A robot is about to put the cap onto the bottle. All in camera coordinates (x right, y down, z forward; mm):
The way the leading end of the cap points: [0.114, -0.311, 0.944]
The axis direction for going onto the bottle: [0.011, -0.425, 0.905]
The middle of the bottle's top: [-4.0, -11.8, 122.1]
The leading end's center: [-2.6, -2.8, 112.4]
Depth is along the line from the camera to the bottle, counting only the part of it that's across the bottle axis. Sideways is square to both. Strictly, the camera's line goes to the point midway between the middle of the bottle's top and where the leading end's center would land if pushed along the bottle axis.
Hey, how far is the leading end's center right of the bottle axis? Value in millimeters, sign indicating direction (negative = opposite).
2

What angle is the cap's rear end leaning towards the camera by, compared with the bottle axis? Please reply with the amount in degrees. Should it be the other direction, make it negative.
6

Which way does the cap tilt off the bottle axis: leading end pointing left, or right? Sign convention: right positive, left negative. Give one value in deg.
7

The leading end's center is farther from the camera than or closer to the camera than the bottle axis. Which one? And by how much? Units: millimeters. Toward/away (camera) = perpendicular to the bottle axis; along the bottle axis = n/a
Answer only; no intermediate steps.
4 mm farther
